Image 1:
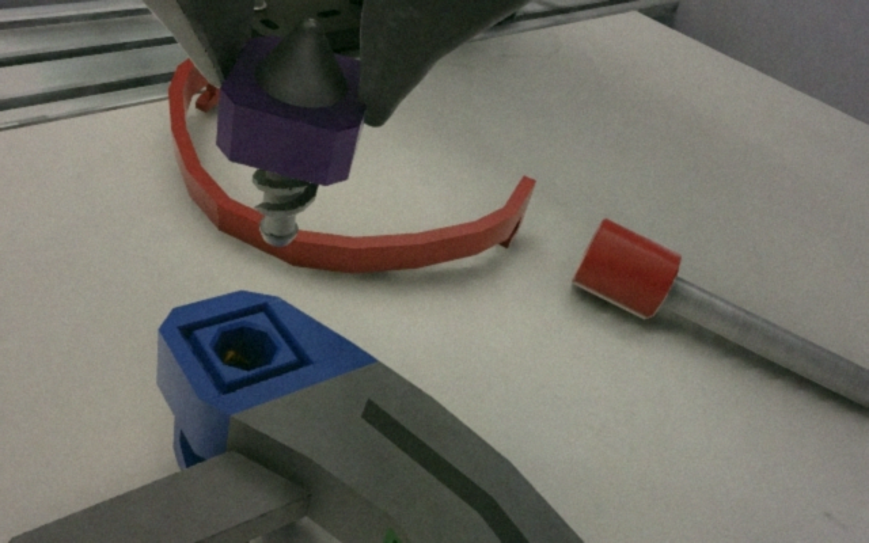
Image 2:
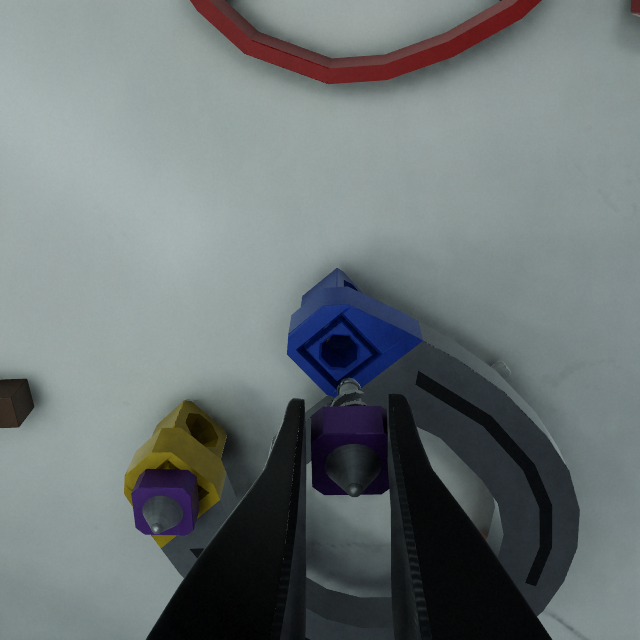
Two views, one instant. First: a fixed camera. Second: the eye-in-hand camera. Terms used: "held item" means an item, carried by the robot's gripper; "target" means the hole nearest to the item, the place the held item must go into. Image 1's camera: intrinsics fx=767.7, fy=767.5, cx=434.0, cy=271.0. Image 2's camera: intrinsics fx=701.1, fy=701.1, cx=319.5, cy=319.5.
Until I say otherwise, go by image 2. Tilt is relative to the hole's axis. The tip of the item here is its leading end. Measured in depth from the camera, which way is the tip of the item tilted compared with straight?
Toward the camera
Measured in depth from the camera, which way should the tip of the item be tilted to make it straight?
Away from the camera
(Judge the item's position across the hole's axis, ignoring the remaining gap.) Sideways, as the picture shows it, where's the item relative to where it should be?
Too far right
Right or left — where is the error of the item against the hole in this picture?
Right
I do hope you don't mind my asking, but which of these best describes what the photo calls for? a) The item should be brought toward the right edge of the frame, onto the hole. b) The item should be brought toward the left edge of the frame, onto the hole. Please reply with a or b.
b
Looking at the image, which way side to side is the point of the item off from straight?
Left
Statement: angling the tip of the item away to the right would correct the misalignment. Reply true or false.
true
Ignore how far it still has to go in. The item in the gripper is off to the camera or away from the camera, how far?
To the camera, 2.7 mm.
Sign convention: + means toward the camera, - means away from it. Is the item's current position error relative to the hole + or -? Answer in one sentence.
The error is +.
